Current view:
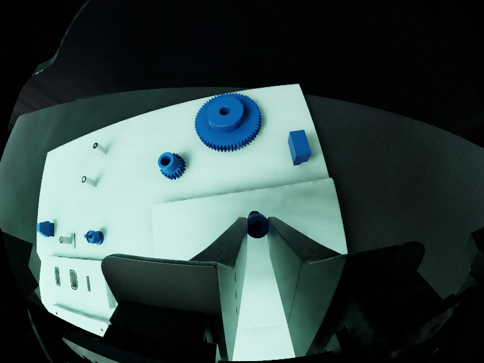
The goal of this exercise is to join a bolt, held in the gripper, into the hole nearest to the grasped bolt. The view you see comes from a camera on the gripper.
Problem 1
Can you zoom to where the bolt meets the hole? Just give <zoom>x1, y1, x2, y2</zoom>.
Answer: <zoom>210, 170, 310, 270</zoom>
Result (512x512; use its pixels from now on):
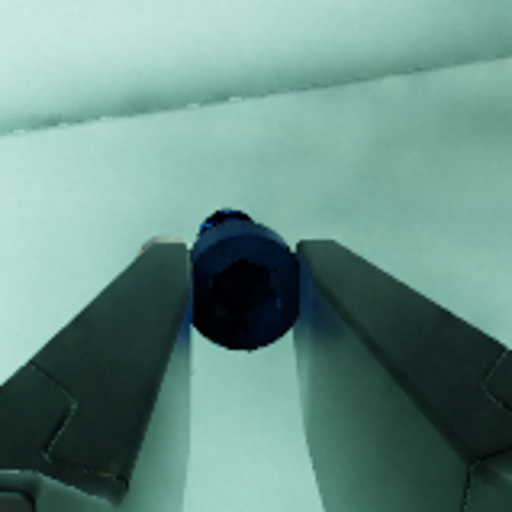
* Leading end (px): (227, 238)
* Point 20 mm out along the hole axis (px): (149, 249)
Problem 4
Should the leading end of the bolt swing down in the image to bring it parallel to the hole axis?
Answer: Yes
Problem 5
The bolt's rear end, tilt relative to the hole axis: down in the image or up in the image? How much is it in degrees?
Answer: 19 degrees down
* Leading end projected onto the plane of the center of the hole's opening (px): (232, 251)
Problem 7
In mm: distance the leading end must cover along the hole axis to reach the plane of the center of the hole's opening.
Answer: Hard to tell when looking along the axis: probably 11 to 27 mm. A side view would settle it.
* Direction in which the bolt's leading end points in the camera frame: [0.00, -0.03, 1.00]
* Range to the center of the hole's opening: 15.0 cm
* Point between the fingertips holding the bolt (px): (229, 288)
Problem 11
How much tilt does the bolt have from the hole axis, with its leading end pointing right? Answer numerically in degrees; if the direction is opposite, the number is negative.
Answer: -6
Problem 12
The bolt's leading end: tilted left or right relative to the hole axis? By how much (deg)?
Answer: 6 degrees left
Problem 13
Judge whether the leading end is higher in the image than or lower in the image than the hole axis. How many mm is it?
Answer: 1.9 mm higher
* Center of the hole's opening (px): (166, 265)
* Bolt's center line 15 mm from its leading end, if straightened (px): (221, 223)
